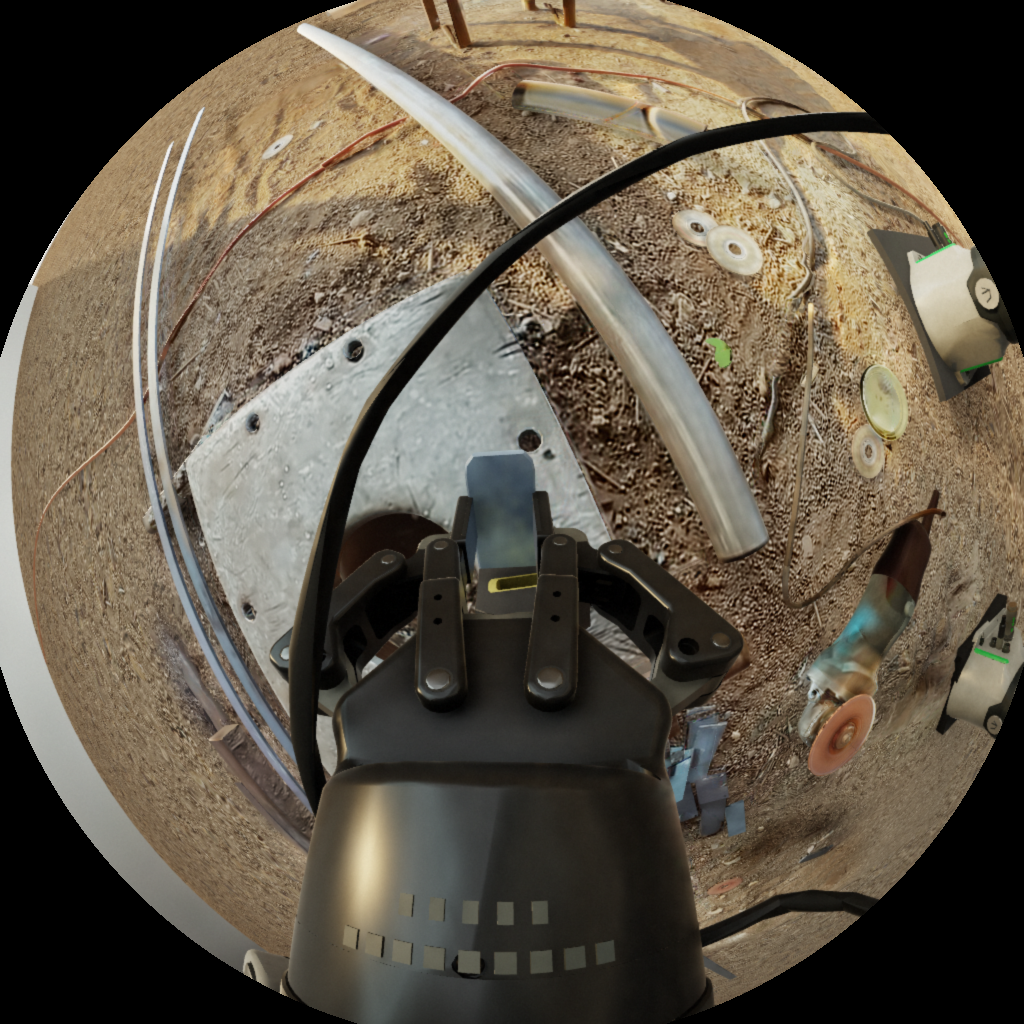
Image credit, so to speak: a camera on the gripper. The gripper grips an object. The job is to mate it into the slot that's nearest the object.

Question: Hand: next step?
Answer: Swing the object's back end 6° left and 6° away from the camera, pivoting on its leading end. Move the object 9 mm right and 9 mm toward the camera. Then slide it straight in.

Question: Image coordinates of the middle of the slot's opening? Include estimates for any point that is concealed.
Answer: [529, 580]

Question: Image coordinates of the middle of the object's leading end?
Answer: [508, 564]

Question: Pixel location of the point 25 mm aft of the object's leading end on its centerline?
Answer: [504, 526]

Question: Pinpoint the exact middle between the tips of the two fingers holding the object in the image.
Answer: [504, 510]

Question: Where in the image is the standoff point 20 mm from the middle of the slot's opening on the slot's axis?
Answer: [523, 548]

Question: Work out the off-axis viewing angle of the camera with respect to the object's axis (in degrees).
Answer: 47°

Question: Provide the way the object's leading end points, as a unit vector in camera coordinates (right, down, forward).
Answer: [0.06, 0.82, 0.58]

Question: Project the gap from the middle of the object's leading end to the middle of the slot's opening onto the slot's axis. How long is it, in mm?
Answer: 6 mm

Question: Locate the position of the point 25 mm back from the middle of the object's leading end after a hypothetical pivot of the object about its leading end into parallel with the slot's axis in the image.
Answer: [498, 524]

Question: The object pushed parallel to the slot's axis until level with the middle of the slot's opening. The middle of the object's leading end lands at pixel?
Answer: [509, 573]

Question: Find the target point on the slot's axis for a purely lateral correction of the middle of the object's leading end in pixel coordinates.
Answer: [528, 572]
